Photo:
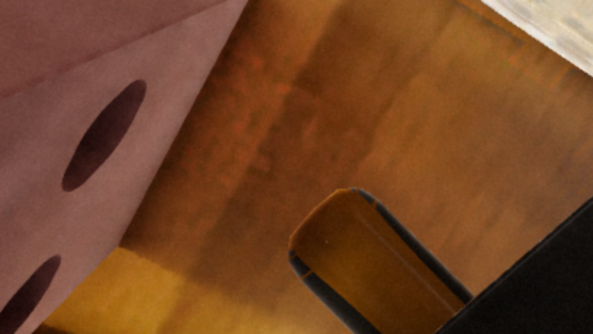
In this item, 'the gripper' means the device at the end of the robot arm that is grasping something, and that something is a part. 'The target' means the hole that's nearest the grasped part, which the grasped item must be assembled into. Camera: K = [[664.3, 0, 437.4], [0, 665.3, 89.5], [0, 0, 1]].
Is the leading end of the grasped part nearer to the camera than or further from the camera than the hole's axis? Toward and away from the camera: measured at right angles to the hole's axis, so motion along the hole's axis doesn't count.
Further
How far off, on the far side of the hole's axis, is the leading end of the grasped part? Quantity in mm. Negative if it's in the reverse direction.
1.4
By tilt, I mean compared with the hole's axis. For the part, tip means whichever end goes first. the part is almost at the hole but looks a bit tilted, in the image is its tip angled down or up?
its tip is angled up.
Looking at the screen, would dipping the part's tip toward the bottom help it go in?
Yes
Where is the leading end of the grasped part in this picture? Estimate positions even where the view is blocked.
(311, 210)
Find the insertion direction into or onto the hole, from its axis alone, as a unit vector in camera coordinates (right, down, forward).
[-0.85, -0.51, -0.12]
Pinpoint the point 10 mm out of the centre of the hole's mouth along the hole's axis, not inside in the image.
(171, 170)
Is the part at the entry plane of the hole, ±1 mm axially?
No
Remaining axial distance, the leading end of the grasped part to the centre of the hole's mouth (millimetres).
30.0 mm
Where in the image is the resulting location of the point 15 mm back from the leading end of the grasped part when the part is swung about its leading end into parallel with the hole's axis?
(398, 259)
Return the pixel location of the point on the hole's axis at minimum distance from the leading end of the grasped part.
(295, 239)
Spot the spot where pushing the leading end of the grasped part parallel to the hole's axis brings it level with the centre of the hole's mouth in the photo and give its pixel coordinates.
(128, 107)
